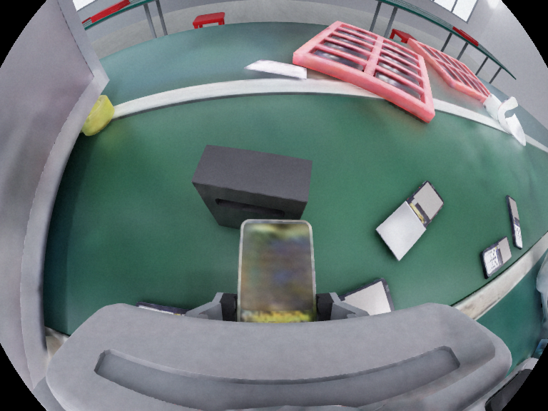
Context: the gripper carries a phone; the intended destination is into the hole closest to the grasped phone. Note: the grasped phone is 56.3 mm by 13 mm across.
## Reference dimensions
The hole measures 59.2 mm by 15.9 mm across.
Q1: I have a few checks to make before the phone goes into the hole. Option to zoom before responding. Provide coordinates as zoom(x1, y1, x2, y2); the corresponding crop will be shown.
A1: zoom(170, 140, 410, 380)
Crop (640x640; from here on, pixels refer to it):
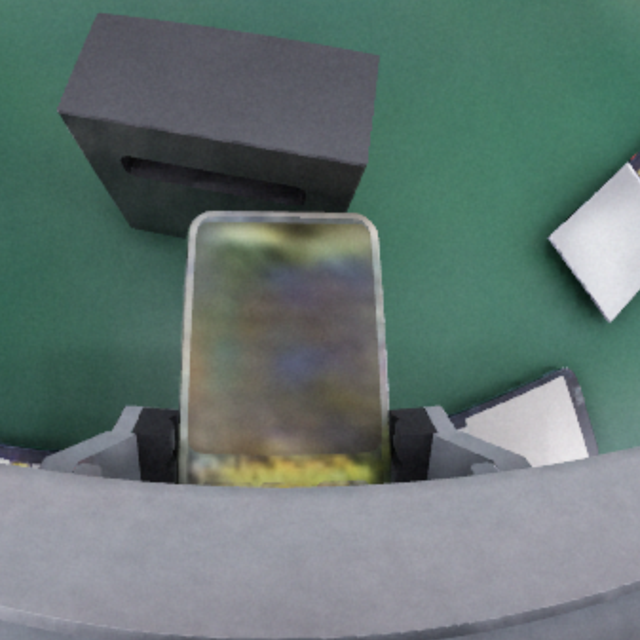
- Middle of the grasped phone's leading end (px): (282, 216)
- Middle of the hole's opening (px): (211, 181)
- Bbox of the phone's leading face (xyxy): [199, 207, 366, 224]
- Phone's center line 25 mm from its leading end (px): (283, 296)
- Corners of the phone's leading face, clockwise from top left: (199, 207), (366, 209), (360, 224), (202, 222)
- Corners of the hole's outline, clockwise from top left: (117, 154), (307, 188), (303, 207), (127, 174)
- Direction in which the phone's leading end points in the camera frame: [0.00, -0.88, 0.47]
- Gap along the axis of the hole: 7.4 mm
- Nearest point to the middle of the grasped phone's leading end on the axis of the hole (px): (206, 203)
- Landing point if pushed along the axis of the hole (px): (287, 194)
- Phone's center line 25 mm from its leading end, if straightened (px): (267, 296)
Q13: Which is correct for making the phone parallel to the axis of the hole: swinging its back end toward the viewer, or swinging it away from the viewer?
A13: Away
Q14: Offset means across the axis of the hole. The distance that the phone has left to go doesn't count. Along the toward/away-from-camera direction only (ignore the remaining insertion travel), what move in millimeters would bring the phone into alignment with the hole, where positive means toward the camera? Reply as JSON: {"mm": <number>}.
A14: {"mm": -3.1}
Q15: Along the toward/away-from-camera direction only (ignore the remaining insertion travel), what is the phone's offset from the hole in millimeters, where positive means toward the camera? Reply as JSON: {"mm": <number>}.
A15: {"mm": 3.1}
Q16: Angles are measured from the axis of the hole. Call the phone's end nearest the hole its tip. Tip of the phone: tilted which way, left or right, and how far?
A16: 10° to the left
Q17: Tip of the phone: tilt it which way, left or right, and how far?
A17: 10° to the right
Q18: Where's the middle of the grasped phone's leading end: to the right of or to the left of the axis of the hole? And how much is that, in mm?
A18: 23.6 mm right
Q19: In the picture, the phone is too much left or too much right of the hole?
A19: Too much right
